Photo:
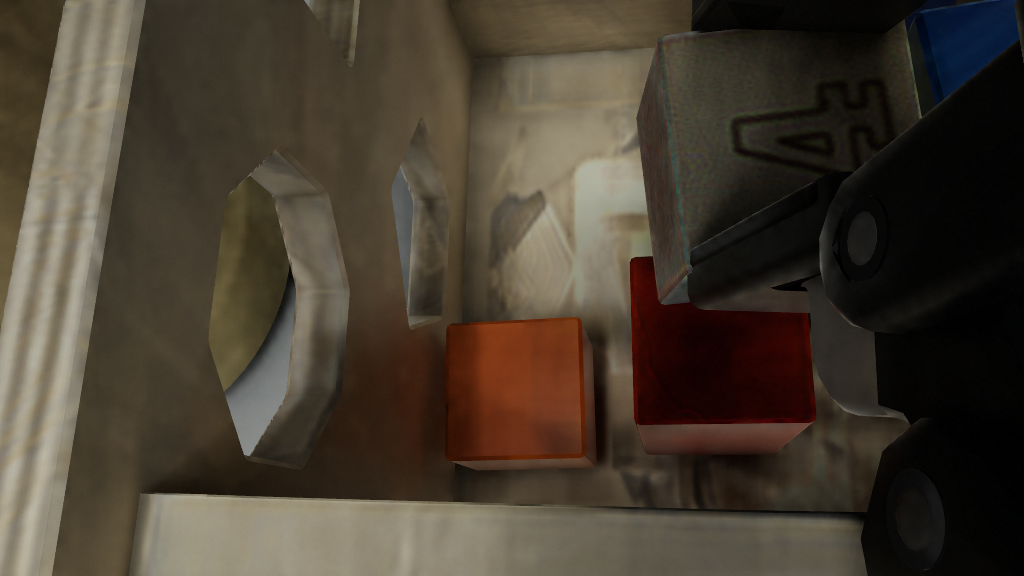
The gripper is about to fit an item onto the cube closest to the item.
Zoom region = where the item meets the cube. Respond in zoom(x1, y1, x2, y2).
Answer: zoom(484, 0, 1024, 540)
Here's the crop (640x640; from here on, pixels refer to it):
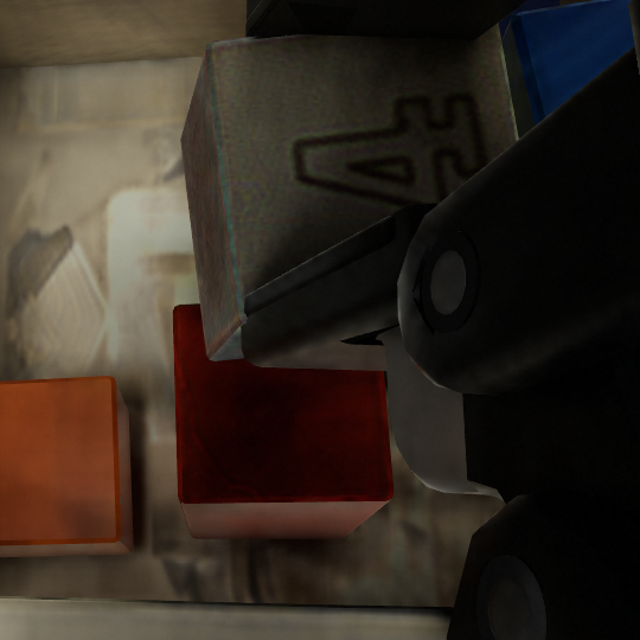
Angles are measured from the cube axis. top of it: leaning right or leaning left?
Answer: right
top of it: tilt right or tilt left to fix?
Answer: left
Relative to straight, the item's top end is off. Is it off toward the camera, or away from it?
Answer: toward
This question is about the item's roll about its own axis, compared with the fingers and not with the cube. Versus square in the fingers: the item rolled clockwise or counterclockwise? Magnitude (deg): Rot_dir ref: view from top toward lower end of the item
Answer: Counterclockwise, 8 deg
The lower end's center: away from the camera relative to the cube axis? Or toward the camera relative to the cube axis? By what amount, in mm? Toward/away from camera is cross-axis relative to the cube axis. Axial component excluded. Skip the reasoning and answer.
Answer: Away, 17 mm
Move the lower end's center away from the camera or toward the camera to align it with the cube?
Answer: Toward
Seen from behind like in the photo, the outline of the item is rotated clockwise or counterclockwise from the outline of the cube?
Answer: counterclockwise
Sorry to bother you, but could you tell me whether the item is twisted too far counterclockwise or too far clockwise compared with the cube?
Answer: Counterclockwise
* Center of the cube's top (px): (279, 397)
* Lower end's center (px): (310, 234)
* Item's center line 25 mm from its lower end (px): (363, 170)
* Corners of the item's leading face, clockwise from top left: (178, 135), (411, 109), (448, 338), (206, 362)
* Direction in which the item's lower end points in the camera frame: [0.05, 0.16, 0.99]
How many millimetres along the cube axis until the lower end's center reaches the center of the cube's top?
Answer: Can't tell exactly when looking along the axis: probably 9 to 25 mm. A side view would settle it.
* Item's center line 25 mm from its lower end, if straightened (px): (329, 145)
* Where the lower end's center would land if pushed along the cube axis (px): (299, 285)
